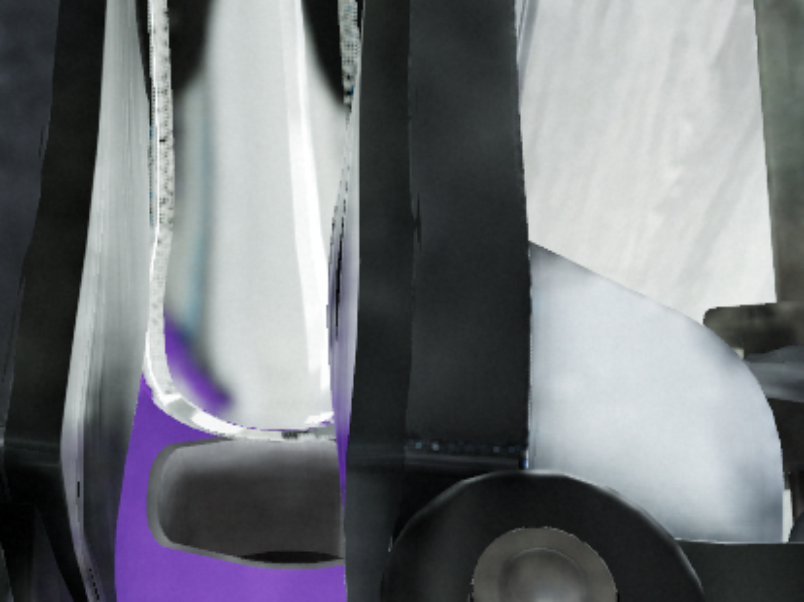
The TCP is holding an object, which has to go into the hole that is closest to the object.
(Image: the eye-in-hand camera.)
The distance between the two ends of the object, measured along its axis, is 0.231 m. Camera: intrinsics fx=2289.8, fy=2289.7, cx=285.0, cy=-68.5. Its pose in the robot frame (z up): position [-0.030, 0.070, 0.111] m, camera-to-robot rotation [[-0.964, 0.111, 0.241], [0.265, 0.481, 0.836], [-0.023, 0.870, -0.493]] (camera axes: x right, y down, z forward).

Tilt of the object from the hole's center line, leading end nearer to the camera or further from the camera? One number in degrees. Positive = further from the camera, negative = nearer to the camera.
-1
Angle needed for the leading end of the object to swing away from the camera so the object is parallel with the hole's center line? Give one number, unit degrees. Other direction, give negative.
+1
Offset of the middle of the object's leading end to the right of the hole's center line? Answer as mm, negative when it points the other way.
+0.1
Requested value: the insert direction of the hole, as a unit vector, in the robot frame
[0.24, 0.97, 0.00]
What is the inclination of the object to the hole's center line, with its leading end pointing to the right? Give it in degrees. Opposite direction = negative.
-1
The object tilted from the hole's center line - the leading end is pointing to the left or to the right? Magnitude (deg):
1 degree left
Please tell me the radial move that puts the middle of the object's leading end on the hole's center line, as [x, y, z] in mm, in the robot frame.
[0.1, 0.0, -0.1]
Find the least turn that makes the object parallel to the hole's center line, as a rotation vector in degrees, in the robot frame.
[-1, 0, 1]
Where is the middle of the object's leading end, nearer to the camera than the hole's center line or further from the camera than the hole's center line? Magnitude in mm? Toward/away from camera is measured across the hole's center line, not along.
0.1 mm nearer
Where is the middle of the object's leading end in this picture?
(278, 396)
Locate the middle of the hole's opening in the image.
(286, 498)
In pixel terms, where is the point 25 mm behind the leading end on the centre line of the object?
(271, 265)
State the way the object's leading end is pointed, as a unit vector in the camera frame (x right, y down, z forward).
[0.01, 0.52, 0.86]
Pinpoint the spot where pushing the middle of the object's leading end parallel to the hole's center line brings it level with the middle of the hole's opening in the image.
(287, 499)
